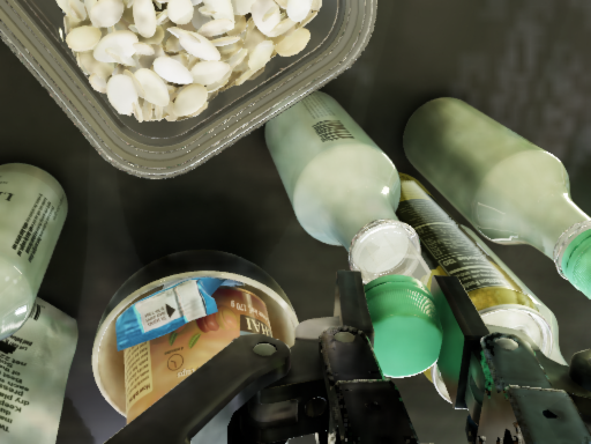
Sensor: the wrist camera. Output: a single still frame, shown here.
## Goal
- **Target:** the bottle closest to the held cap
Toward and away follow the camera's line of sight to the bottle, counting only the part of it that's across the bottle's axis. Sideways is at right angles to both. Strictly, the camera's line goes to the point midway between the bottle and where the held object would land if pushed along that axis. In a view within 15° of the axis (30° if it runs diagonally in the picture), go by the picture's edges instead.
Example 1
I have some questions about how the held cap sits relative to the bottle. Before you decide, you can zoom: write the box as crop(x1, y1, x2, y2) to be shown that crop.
crop(300, 220, 480, 400)
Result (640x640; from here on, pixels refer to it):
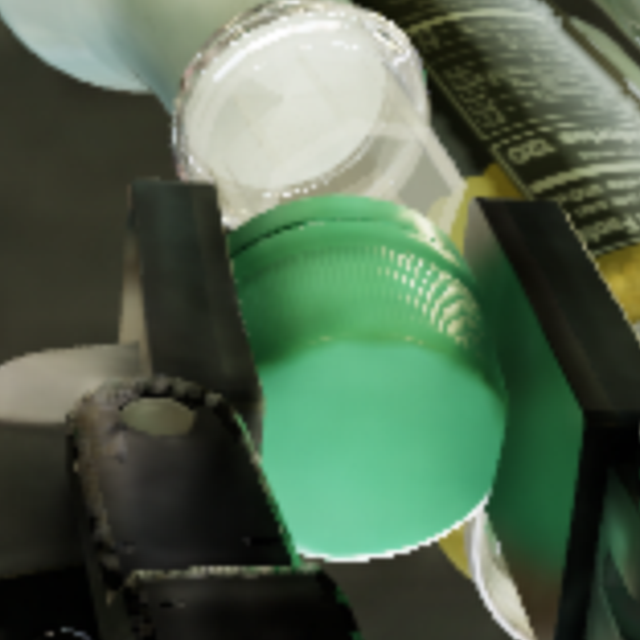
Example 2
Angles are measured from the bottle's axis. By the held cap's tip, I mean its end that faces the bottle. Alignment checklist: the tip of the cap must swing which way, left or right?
left
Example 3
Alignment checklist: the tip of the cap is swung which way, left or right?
right
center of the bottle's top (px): (359, 213)
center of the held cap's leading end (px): (329, 309)
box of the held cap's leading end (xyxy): [186, 193, 473, 417]
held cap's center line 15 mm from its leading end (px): (353, 426)
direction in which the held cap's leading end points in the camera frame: [0.02, -0.50, 0.86]
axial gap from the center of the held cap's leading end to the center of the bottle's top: 12 mm
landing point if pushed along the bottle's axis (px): (286, 234)
